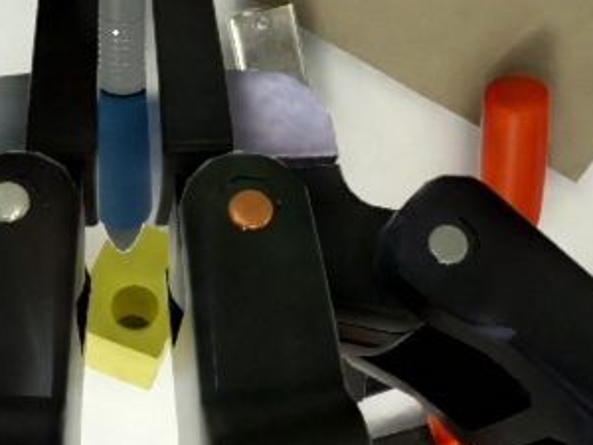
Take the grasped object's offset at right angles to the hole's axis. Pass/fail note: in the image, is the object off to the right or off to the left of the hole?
Off to the left

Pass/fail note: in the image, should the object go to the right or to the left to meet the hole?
To the right

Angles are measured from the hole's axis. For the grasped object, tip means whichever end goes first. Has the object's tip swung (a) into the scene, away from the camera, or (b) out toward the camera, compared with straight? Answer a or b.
b

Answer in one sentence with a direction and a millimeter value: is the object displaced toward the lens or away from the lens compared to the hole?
It is displaced 3.7 mm away from the lens.

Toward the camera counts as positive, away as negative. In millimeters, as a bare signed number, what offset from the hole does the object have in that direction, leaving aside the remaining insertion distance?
-3.7
